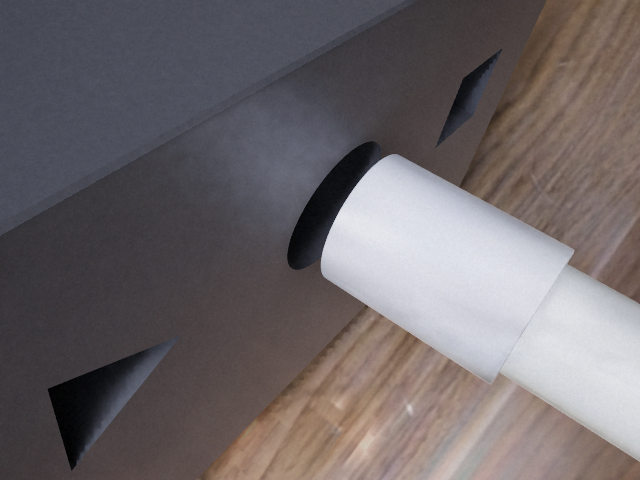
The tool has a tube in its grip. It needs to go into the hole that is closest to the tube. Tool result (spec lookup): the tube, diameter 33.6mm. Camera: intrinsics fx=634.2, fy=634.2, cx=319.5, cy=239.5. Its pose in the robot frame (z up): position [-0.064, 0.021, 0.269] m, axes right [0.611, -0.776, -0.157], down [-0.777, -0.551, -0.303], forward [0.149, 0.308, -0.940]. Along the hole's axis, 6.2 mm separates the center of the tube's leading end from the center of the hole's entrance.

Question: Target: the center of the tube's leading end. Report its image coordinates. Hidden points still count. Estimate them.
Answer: (362, 217)

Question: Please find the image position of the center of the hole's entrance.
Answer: (336, 207)

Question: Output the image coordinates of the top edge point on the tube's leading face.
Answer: (399, 156)

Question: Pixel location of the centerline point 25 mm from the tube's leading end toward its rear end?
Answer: (454, 272)

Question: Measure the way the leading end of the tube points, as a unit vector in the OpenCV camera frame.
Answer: [-0.80, -0.50, 0.34]

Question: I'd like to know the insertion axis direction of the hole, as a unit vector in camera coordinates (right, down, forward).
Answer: [-0.78, -0.55, 0.31]

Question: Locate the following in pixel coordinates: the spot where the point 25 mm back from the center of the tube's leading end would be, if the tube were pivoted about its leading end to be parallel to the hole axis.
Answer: (451, 277)

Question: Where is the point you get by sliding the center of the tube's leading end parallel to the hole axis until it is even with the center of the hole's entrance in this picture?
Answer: (342, 203)

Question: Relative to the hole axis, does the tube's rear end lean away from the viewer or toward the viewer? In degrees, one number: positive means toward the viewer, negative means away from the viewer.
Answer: 1.8

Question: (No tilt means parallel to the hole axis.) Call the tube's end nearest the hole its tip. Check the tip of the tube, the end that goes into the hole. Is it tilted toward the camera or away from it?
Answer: Away from it

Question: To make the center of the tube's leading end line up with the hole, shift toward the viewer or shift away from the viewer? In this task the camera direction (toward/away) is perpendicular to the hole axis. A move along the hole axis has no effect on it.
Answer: Toward

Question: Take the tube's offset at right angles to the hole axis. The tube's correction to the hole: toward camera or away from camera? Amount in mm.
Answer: Toward camera, 2.0 mm.

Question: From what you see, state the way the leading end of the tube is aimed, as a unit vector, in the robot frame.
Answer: [-0.05, 1.00, -0.04]

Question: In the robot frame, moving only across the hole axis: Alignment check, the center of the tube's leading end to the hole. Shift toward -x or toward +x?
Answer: -x

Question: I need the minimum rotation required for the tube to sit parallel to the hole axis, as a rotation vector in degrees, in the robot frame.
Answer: [2, 0, -3]

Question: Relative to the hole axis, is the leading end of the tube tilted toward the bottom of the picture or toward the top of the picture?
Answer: Down

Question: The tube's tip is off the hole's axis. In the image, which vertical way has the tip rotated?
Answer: Down

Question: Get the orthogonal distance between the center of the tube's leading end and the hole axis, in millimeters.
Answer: 2.6
